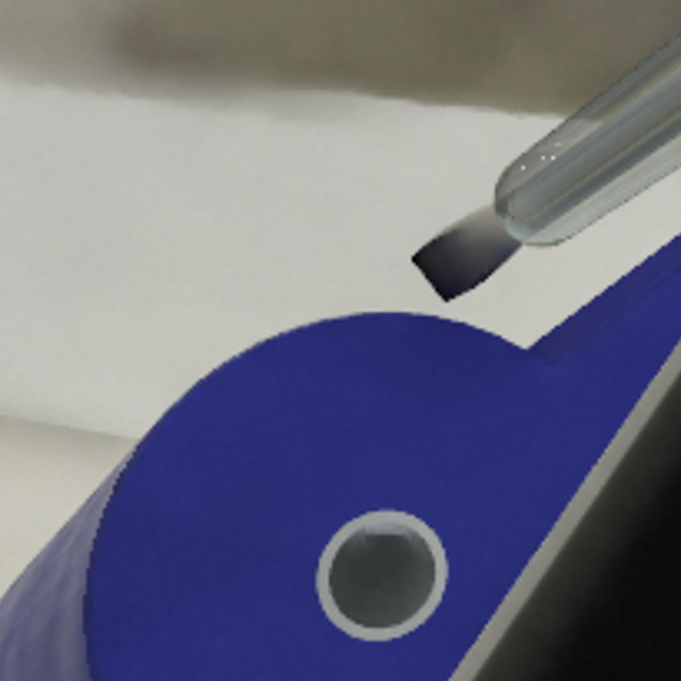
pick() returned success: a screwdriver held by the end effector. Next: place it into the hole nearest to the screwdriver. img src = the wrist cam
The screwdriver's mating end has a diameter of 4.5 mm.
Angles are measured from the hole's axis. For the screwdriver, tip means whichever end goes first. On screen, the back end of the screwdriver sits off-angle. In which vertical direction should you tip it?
Up
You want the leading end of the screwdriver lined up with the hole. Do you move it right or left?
Right
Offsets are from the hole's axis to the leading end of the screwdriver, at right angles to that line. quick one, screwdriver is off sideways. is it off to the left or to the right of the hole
to the left
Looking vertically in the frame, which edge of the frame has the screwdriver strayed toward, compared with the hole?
The top edge
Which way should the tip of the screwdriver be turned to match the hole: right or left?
Right
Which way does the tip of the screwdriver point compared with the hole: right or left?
Left
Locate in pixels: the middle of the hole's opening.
[382, 574]
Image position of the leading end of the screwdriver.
[431, 277]
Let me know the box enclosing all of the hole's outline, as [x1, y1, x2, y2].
[329, 522, 435, 628]
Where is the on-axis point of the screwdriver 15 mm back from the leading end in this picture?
[543, 197]
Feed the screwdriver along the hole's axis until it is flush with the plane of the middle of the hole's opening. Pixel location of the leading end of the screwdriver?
[314, 394]
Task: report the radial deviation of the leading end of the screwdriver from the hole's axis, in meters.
0.0100
